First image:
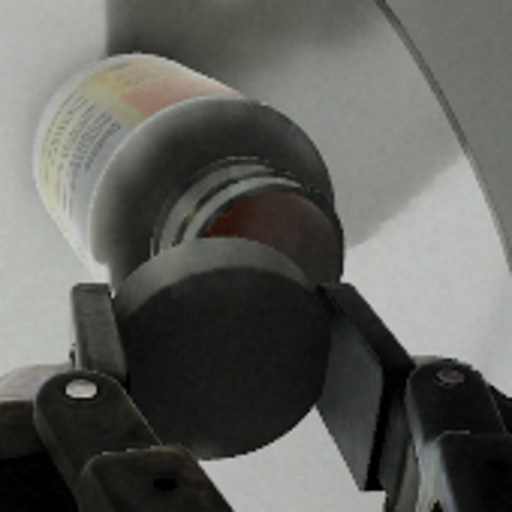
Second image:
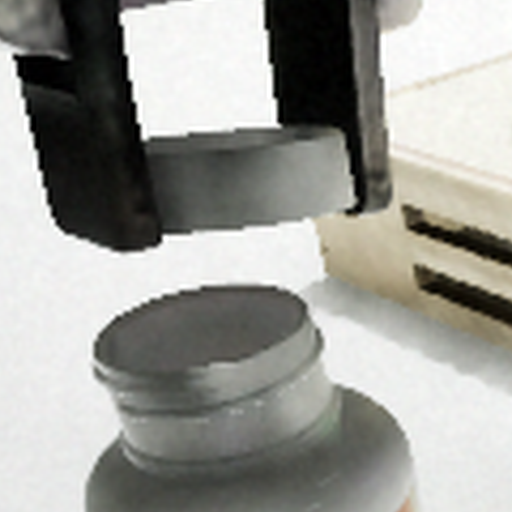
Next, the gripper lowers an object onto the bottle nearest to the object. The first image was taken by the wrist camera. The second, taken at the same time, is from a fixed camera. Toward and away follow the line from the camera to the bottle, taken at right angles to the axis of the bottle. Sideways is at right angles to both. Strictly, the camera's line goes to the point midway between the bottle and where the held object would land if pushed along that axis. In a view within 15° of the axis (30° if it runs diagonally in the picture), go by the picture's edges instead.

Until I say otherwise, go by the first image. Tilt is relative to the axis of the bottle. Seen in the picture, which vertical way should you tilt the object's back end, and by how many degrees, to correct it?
Up, 11°
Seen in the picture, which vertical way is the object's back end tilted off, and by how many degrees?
Down, 11°
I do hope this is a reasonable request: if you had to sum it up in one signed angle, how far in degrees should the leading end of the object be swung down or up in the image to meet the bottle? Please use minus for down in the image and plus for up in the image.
-11°
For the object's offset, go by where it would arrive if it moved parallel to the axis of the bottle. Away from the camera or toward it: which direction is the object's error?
Toward the camera.
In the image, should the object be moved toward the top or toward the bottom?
Top
